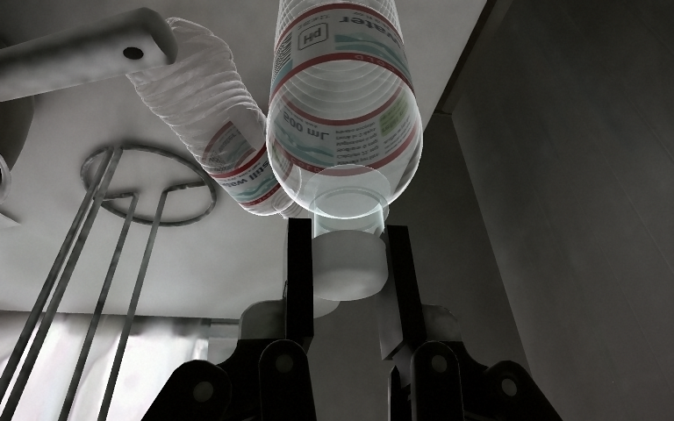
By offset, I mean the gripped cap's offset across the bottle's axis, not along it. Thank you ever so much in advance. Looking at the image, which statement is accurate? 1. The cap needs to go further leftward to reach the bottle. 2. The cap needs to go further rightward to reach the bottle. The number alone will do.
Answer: 2
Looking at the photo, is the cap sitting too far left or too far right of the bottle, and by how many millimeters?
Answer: Too far left, 2 mm
